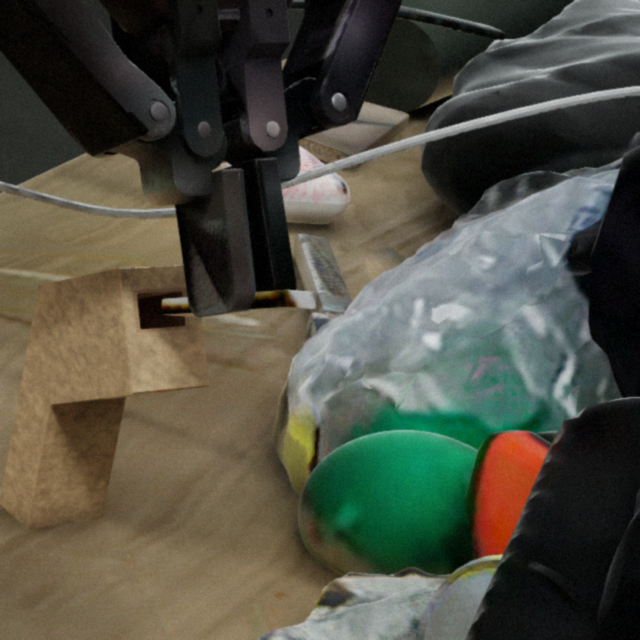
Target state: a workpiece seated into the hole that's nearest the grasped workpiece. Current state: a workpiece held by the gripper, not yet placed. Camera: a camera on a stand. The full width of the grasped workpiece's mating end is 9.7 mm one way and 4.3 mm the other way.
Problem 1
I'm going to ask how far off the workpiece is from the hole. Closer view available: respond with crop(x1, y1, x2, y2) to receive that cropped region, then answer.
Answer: crop(100, 270, 210, 380)
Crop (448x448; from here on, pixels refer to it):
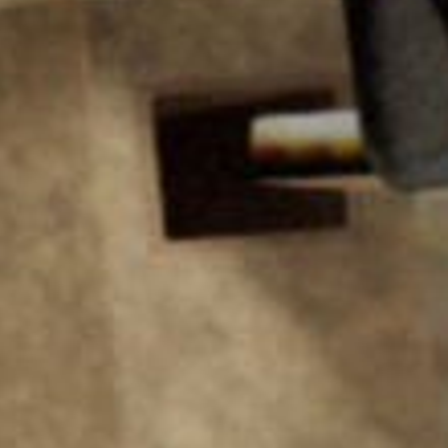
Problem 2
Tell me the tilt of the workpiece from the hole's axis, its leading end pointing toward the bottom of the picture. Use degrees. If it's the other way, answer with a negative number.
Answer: -3.6
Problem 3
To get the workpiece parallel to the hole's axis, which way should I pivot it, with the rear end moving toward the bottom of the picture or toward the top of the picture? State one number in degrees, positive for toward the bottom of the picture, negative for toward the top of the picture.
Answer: -3.6
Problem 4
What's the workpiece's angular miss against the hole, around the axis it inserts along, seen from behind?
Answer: 6.3 degrees clockwise
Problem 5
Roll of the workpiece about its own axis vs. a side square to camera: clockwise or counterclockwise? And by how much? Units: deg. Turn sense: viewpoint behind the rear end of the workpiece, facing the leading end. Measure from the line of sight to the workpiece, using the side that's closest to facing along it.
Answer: clockwise, 6.1°
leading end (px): (301, 153)
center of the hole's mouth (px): (250, 162)
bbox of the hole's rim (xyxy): [149, 83, 349, 241]
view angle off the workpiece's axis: 34.6°
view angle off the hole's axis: 35.7°
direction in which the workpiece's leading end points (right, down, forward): [-0.62, 0.03, 0.78]
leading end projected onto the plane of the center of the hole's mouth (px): (251, 162)
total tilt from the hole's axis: 3.9°
